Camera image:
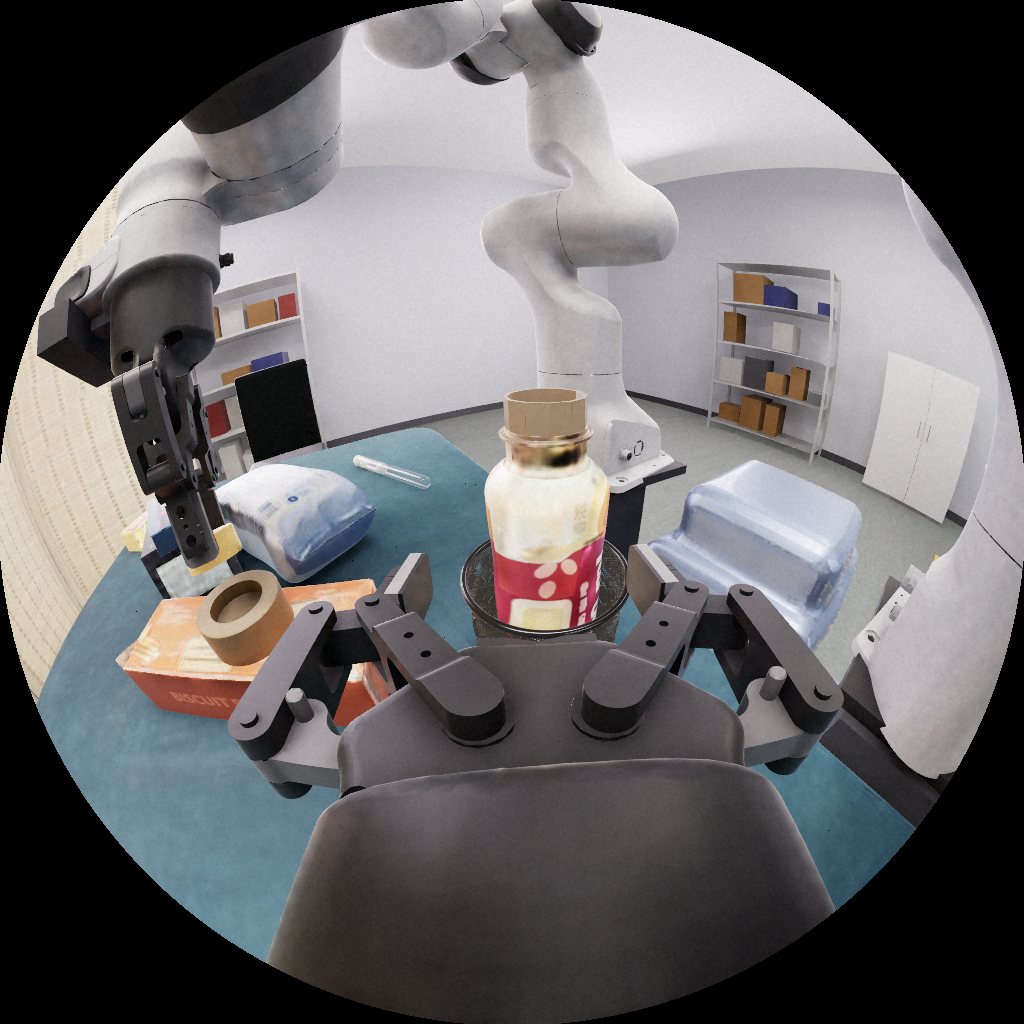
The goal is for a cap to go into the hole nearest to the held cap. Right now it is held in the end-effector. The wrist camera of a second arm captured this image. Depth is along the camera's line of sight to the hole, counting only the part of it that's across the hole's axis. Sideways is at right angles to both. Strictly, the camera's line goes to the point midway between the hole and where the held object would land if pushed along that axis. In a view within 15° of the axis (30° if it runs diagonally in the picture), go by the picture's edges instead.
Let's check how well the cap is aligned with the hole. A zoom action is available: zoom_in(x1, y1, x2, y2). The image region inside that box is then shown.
zoom_in(160, 550, 300, 690)
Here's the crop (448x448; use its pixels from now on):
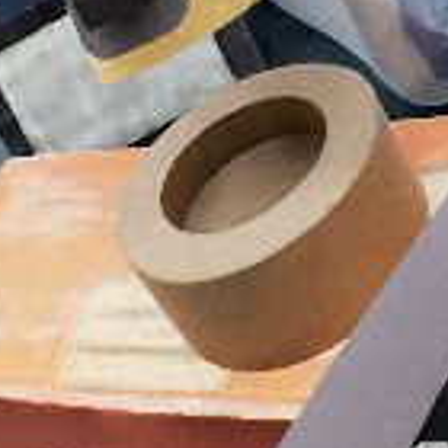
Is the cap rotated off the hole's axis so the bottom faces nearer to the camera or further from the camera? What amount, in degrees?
Nearer, 16°
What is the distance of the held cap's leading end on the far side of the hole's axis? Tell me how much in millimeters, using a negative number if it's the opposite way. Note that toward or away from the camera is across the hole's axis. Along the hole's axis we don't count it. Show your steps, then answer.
Bottom at [182, 35], hole at [241, 161]
Gap along the axis ≈ 27.9 mm
Pushed straight in, it lands at [242, 147]
Its miss has a component of 11.4 px further from the camera
Scale that way ≈ 2.42 px/mm
Offset = 11.4 / 2.42 = 4.7 mm
Answer: 4.7
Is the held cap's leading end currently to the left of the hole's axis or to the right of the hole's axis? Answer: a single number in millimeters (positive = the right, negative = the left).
1.8
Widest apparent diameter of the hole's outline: 190 px
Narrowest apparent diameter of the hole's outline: 103 px
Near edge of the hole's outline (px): [269, 209]
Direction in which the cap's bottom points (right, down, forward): [0.27, 0.91, 0.31]
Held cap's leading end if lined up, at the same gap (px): [179, 48]
